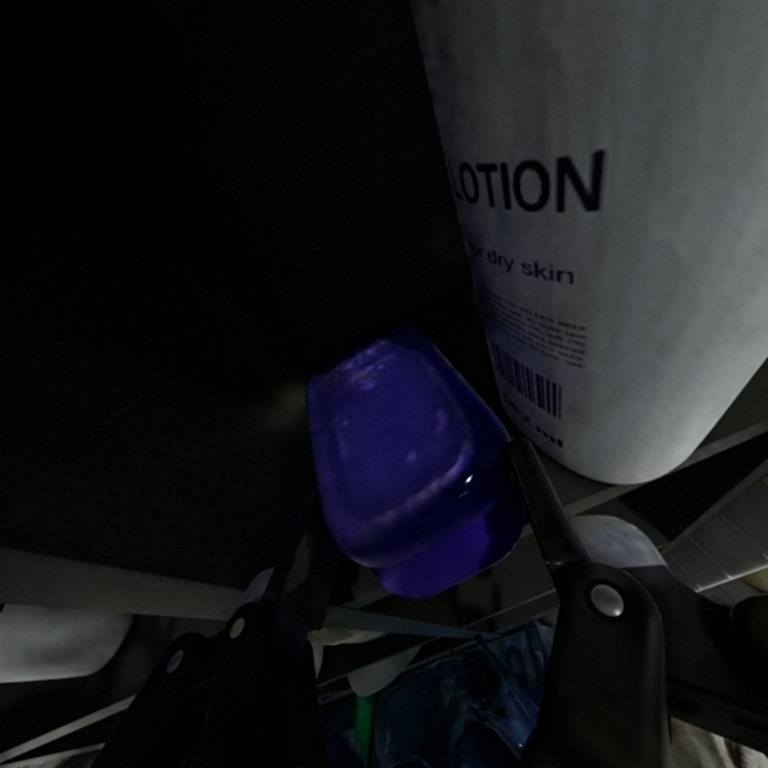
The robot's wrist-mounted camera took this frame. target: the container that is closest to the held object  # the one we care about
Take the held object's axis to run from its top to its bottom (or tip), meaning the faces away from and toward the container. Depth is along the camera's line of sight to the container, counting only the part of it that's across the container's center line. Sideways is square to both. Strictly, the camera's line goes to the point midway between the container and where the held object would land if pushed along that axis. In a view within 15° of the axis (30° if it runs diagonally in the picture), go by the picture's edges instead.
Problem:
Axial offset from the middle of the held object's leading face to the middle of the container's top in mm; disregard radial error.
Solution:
35.0 mm
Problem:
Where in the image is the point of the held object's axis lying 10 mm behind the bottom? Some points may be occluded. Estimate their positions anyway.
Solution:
(373, 402)
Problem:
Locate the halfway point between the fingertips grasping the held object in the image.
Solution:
(413, 469)
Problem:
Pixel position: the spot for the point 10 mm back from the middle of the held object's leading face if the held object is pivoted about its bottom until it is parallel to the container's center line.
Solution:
(375, 401)
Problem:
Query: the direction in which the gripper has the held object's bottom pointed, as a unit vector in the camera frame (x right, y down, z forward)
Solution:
[0.48, 0.58, 0.66]
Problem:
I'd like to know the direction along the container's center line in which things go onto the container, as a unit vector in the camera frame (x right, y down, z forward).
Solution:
[0.40, 0.62, 0.67]
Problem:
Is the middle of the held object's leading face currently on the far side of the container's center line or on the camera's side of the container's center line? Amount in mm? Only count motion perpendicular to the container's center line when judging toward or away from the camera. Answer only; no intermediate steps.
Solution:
3.6 mm to the far side
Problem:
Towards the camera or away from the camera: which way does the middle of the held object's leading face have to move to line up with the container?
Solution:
Towards
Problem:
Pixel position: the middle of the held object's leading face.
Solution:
(384, 414)
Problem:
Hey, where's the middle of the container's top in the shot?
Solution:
(410, 459)
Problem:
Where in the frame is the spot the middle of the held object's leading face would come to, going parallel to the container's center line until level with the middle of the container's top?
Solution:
(411, 451)
